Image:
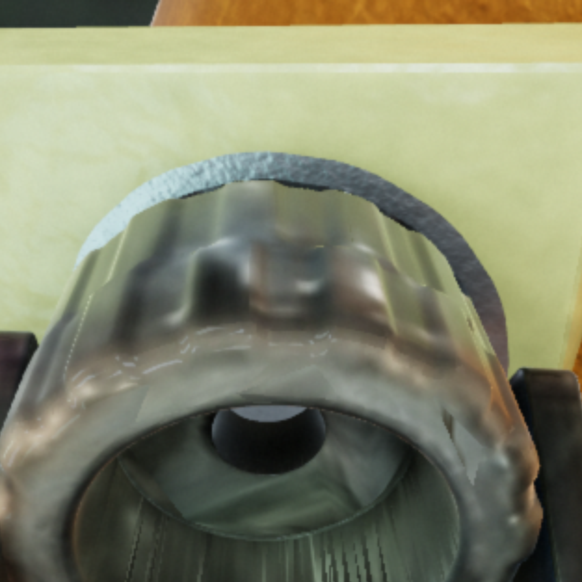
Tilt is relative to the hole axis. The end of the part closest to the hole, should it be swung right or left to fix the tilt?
It should be swung right.
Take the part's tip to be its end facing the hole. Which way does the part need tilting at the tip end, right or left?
Right
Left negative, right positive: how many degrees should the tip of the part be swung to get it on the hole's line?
9°
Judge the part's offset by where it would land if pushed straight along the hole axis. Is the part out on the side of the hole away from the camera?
No
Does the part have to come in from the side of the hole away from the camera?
No
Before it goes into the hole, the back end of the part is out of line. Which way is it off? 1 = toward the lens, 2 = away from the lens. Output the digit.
1
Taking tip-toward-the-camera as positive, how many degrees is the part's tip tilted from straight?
-3 degrees
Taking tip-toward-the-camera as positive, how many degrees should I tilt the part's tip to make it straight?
3 degrees
